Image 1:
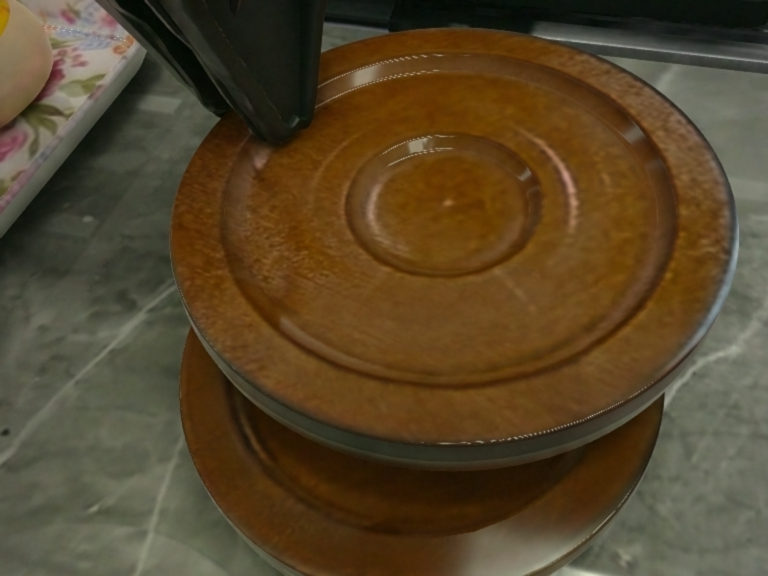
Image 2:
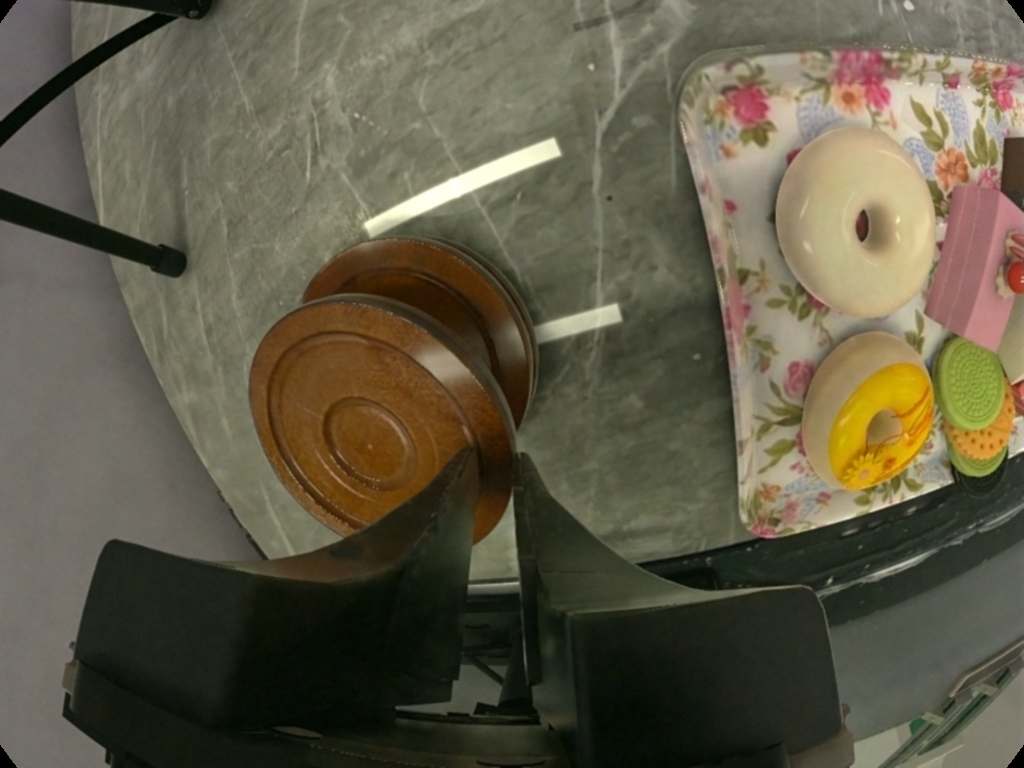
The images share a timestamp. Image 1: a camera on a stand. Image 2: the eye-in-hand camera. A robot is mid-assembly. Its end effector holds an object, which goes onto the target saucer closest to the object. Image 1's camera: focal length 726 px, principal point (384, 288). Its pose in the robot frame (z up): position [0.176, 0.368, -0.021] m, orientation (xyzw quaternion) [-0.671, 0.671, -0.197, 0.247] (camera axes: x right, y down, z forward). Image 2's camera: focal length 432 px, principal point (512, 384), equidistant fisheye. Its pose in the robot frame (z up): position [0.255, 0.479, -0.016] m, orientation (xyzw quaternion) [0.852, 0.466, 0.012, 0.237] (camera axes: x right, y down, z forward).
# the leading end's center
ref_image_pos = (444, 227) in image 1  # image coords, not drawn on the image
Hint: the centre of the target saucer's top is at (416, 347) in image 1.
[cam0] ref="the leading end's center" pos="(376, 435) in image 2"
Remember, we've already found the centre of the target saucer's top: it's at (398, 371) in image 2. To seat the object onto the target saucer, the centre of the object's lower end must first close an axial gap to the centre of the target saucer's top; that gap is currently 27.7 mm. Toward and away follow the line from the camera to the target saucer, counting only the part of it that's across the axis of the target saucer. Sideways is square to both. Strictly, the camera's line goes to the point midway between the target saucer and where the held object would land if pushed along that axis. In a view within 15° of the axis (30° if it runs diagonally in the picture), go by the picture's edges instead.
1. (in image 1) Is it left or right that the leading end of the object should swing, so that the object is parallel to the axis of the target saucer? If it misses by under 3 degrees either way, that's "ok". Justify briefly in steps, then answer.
Leading end at (444, 227)
10 mm back along its center line: (445, 194)
If it were straight, that would be at (444, 194)
The difference has a component of 0.0 px right
At about 4.92 px/mm, that's 0.0 / 4.92 = 0.0 mm
Its rear end leans asin(0.0 / 10) = 0° that way
So: ok
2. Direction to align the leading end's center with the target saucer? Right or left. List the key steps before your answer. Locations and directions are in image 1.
Leading end at (444, 227), target saucer at (416, 347)
Gap along the axis ≈ 27.7 mm
Pushed straight on, it lands at (444, 301)
Its miss has a component of 29.9 px right
Scale that way ≈ 4.16 px/mm
Offset = 29.9 / 4.16 = 7.2 mm
So: left
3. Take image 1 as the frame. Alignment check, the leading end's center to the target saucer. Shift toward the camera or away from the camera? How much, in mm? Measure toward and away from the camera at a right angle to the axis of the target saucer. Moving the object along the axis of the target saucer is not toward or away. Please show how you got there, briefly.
Image 1: leading end at (444, 227), target saucer at (416, 347)
Image 2: leading end at (376, 435), target saucer at (398, 371)
Let g be the gap along the axis, d the offset away from image 1's camera, and s the offset to the right in image 1
s ≈ 7.2 mm
In image 1 it looks 25.3 mm out along the axis: 0.53 g + 0.85 d - 0.03 s = 25.3
In image 2 it looks 12.0 mm across the axis (down is positive): 0.99 d - 0.1 s = 12.0
Solving: g = 27.5 mm, d = 12.8 mm
So: 12.8 mm toward
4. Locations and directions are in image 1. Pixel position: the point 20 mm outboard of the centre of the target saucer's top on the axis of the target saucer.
(413, 297)
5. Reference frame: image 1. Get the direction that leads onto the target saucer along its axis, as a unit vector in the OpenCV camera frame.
[0.07, 0.60, 0.80]
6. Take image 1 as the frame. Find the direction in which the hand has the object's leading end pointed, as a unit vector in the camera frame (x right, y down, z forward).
[0.07, 0.60, 0.80]
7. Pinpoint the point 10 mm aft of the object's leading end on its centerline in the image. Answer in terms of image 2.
(364, 448)
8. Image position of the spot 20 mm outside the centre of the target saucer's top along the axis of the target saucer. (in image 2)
(376, 392)
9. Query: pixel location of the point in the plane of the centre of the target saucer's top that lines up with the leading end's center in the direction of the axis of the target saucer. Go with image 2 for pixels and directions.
(405, 402)
